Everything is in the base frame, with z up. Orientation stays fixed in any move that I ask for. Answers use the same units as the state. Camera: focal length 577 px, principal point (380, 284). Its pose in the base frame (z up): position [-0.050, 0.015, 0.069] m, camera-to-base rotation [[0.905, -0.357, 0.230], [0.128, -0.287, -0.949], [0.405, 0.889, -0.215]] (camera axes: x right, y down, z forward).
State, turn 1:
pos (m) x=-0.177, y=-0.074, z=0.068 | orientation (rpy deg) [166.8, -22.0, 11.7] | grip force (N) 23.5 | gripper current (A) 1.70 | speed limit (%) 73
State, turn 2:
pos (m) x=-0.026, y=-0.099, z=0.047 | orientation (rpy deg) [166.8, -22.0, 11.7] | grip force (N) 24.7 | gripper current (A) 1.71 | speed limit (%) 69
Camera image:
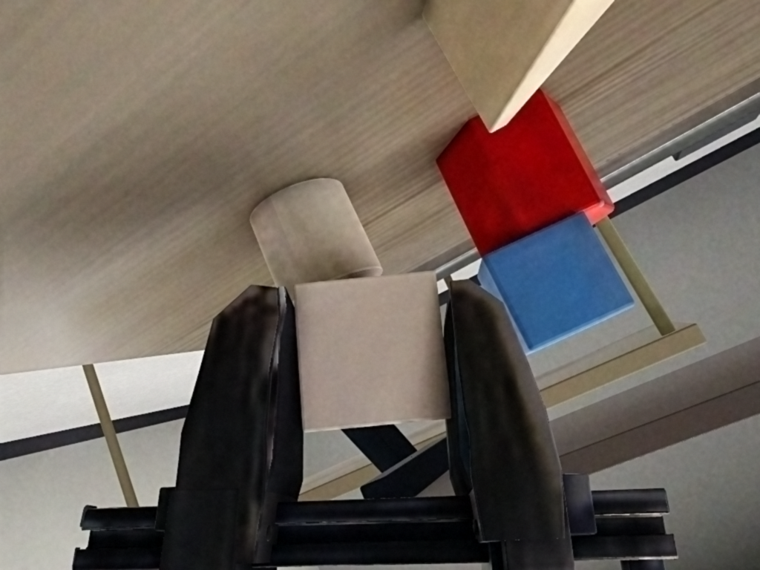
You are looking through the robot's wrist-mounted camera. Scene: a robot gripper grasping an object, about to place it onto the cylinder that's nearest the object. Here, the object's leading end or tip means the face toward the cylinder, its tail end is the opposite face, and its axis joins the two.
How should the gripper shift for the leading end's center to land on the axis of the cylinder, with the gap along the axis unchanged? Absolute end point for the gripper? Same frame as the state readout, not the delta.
x=-0.029, y=-0.120, z=0.047
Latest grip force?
24.7 N
